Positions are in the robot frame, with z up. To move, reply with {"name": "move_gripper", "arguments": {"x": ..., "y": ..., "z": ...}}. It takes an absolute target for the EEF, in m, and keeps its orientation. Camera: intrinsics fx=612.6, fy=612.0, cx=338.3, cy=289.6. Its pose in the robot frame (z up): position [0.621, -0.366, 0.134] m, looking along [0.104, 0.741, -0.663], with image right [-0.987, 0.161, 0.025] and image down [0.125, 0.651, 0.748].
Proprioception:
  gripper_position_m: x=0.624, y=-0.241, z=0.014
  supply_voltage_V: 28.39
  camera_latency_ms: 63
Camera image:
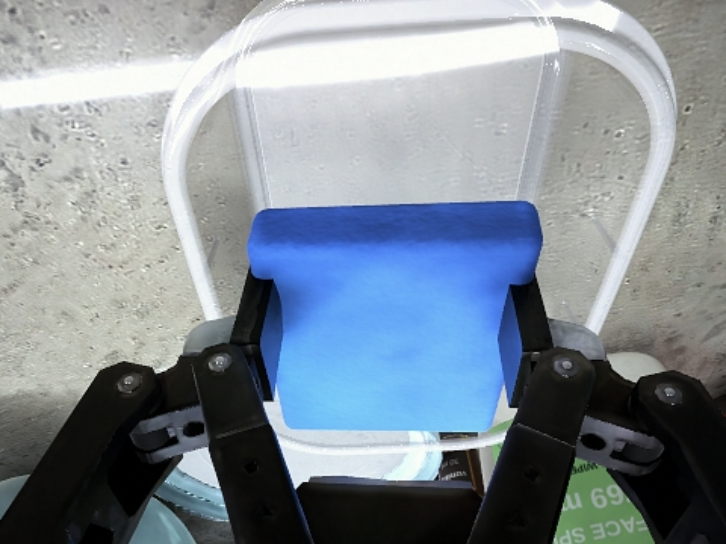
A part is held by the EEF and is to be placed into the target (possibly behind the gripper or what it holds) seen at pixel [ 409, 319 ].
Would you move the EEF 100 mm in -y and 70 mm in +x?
{"name": "move_gripper", "arguments": {"x": 0.694, "y": -0.341, "z": 0.014}}
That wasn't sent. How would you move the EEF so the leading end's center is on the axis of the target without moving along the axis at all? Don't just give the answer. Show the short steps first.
Now at x=0.624, y=-0.241, z=0.014
Move by x=-0.006, y=0.011, z=0.000
x: 0.624 - 0.006 = 0.618
y: -0.241 + 0.011 = -0.230
z: 0.014 + 0.000 = 0.014
Answer: {"name": "move_gripper", "arguments": {"x": 0.618, "y": -0.230, "z": 0.014}}
